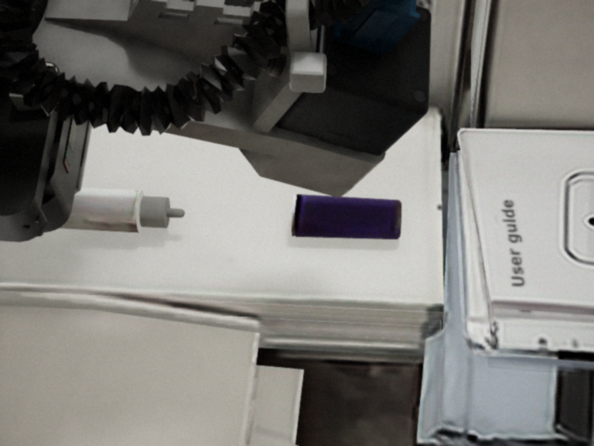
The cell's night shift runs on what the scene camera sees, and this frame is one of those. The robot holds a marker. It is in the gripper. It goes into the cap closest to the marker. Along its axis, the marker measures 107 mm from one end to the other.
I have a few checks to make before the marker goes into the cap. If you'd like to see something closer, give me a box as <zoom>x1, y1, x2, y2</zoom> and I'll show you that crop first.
<zoom>50, 80, 340, 370</zoom>
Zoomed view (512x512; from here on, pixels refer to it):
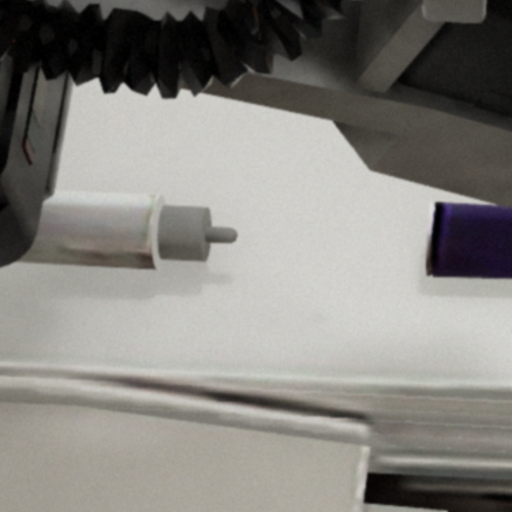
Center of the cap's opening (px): x=428, y=238
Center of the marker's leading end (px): x=237, y=235
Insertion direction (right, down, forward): [1.00, 0.04, -0.05]
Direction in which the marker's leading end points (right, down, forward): [1.00, 0.05, -0.08]
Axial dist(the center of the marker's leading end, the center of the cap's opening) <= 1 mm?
No
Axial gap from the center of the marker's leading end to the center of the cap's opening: 32.2 mm
